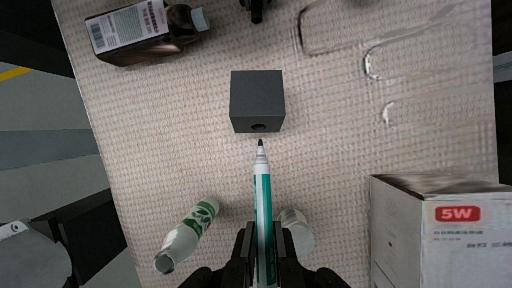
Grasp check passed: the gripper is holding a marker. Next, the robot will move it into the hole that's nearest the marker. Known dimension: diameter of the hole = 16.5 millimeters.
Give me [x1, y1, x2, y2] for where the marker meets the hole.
[220, 120, 320, 220]
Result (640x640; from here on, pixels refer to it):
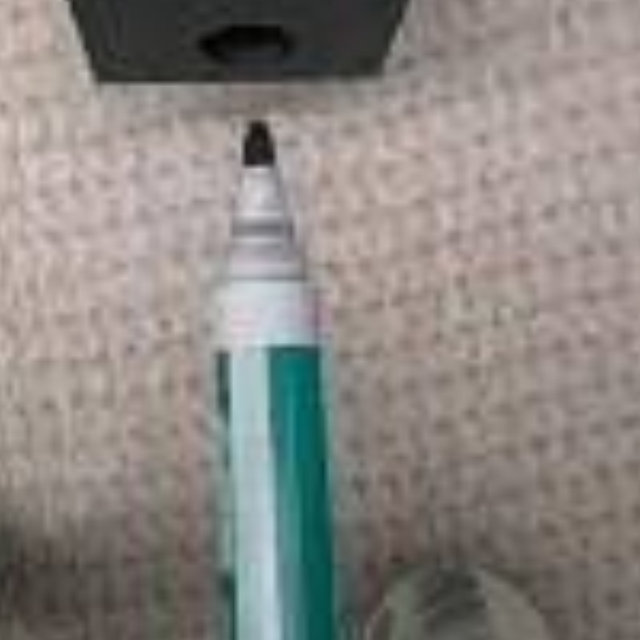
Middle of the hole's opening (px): (247, 45)
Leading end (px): (257, 120)
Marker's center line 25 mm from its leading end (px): (264, 277)
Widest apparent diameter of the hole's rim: 97 px
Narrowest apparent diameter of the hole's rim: 41 px
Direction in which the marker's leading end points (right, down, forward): [-0.04, -0.96, 0.29]
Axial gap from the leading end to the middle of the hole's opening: 16.0 mm
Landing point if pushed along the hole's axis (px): (254, 28)
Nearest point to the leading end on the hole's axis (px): (250, 134)

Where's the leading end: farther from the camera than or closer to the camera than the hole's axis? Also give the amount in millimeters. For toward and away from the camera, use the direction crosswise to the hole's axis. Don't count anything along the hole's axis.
Can't tell exactly from this view: probably between 8.0 mm closer and 3.0 mm farther. I'd look again from closer, or from another side.

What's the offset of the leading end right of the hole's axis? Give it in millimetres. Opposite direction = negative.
1.2
